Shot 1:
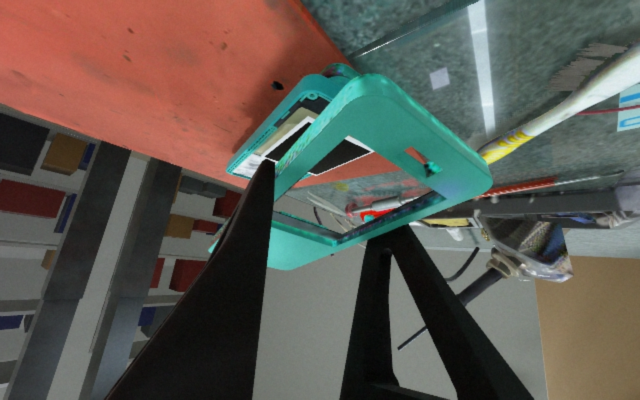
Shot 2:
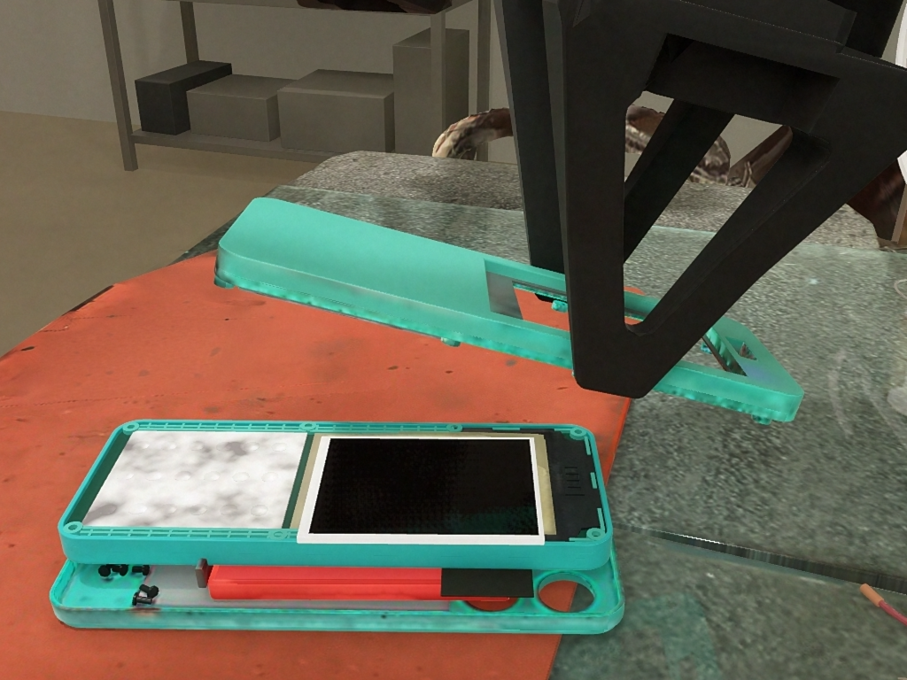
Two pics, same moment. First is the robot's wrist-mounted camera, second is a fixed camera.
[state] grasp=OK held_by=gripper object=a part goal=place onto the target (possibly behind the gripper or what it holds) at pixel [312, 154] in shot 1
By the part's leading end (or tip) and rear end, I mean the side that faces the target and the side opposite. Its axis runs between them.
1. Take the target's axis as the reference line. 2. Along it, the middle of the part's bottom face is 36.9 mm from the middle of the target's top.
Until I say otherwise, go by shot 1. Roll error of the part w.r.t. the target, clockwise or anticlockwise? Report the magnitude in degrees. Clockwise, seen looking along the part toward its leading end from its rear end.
anticlockwise, 1°
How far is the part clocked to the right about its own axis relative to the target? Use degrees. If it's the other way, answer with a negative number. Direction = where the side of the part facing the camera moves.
-1
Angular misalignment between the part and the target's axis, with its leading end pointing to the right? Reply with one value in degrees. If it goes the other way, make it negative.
-1
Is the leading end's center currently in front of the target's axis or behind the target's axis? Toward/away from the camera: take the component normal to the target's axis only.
in front
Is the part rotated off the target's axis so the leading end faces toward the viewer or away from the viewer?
away
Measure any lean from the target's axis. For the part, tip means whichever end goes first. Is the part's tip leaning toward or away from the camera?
It's leaning away from the camera.
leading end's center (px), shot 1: (302, 213)
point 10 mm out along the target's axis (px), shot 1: (310, 171)
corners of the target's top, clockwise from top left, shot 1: (260, 157), (307, 119), (375, 151), (316, 176)
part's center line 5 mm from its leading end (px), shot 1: (301, 223)
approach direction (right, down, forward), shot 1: [0.11, -0.96, 0.25]
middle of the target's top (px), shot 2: (424, 482)
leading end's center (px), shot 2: (495, 322)
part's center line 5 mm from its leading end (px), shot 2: (501, 301)
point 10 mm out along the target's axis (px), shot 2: (423, 447)
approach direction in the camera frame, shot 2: [0.00, 0.89, 0.46]
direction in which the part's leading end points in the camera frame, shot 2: [-0.26, 0.91, 0.33]
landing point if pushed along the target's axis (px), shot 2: (491, 457)
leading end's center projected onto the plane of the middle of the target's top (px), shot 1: (312, 137)
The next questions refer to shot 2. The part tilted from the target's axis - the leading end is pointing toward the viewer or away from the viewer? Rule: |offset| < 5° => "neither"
toward
